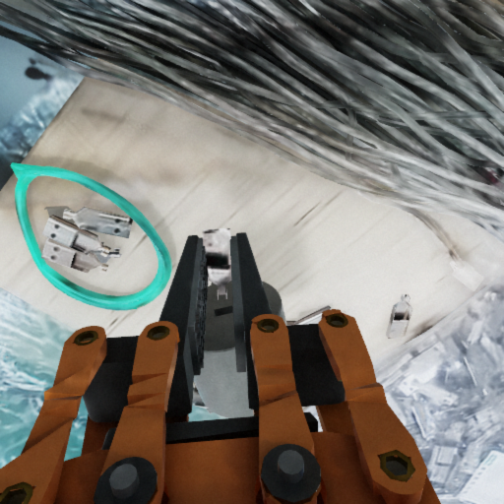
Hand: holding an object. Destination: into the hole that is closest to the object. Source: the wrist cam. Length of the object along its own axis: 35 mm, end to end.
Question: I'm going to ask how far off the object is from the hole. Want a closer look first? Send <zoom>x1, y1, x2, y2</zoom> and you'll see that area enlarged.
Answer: <zoom>150, 180, 300, 330</zoom>
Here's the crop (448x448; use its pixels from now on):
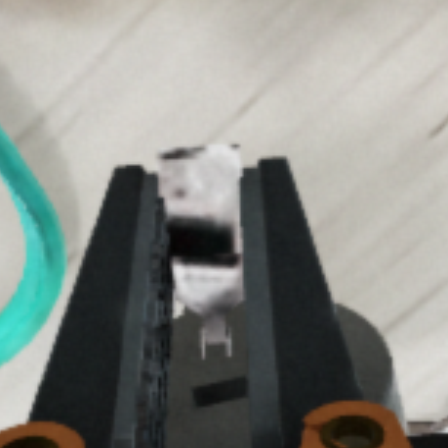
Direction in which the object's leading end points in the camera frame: [0.04, 0.87, 0.49]
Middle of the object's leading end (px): (216, 349)
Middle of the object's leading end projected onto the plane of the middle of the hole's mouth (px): (231, 397)
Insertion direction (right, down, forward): [0.22, 0.85, 0.49]
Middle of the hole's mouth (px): (228, 390)
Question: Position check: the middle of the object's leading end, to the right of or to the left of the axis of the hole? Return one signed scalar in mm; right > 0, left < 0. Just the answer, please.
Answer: 0
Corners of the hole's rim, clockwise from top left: (190, 388), (266, 371), (268, 392), (189, 409)
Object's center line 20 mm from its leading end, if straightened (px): (182, 245)
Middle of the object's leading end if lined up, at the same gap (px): (213, 343)
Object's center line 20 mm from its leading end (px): (206, 241)
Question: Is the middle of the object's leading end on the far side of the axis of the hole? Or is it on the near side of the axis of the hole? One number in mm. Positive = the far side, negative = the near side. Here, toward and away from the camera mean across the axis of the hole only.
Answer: -2
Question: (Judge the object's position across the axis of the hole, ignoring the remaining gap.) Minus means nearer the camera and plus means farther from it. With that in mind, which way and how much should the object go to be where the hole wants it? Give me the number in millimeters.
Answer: +2 mm
